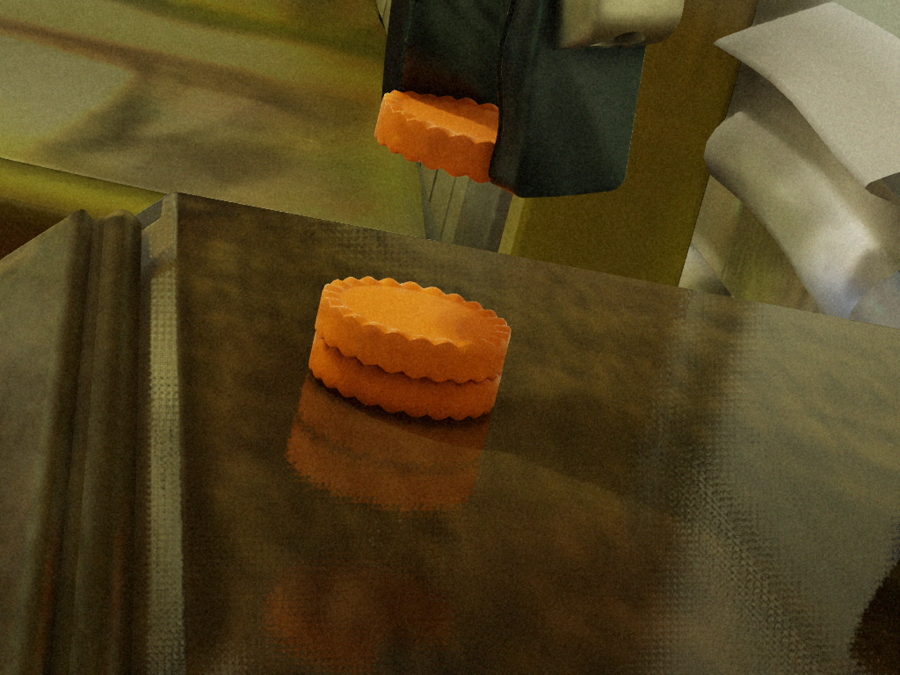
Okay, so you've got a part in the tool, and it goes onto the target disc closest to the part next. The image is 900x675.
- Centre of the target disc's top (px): (417, 308)
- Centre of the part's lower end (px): (467, 159)
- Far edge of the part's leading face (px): (472, 139)
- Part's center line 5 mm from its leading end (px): (475, 130)
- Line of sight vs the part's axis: 78°
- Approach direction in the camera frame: [-0.22, 0.93, 0.28]
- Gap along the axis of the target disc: 25.1 mm
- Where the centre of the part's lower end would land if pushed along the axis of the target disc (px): (433, 302)
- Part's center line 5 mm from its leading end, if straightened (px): (474, 129)
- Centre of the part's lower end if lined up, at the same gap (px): (451, 163)
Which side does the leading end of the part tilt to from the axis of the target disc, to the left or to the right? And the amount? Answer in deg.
1° left
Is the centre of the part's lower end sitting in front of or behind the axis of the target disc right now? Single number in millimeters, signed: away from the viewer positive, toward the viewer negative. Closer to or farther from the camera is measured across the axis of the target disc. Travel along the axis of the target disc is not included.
5.9
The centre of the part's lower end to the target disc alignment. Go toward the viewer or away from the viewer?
Toward
